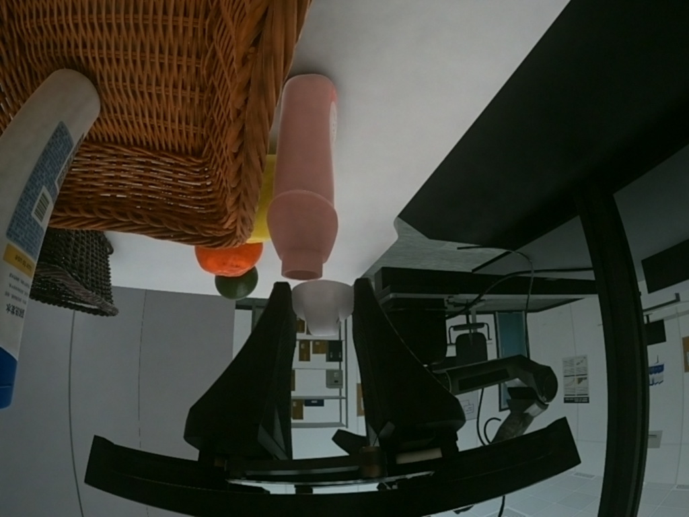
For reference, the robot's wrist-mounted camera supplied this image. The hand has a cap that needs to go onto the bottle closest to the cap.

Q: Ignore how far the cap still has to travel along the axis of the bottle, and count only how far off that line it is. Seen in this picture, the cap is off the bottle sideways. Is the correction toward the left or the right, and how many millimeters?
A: Toward the left, 9.8 mm
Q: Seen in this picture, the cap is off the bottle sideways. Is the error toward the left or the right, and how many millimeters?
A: Toward the right, 9.8 mm
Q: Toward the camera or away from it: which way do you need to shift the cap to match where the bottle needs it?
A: Away
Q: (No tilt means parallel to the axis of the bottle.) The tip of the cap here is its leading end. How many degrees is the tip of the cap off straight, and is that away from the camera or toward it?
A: 8.7°, away from the camera
